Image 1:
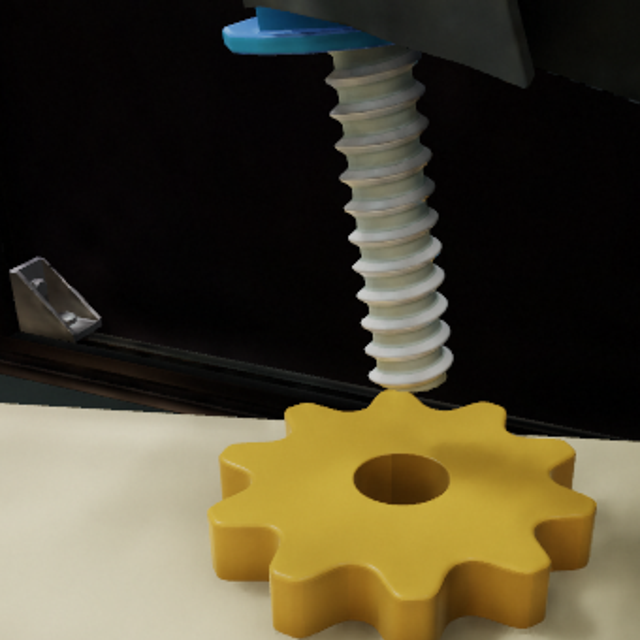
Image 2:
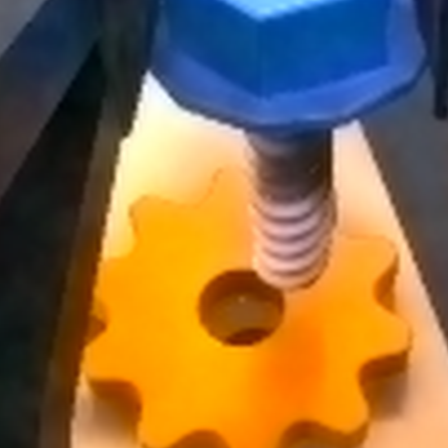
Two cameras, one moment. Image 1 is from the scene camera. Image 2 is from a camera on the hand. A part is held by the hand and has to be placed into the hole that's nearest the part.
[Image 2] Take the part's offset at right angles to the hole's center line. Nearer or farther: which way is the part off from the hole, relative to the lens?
Farther
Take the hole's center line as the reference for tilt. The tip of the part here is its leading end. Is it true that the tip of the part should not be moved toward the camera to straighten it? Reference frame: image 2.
Yes
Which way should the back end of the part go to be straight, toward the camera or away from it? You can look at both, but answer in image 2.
Toward the camera, by 8°.
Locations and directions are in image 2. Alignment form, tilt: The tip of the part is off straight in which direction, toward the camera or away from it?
The tip is off straight by 8° toward the camera.
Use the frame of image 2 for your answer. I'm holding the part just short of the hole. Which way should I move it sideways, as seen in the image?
Left.
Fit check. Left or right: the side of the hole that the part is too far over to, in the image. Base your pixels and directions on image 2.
Right
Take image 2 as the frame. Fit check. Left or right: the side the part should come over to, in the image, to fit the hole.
Left
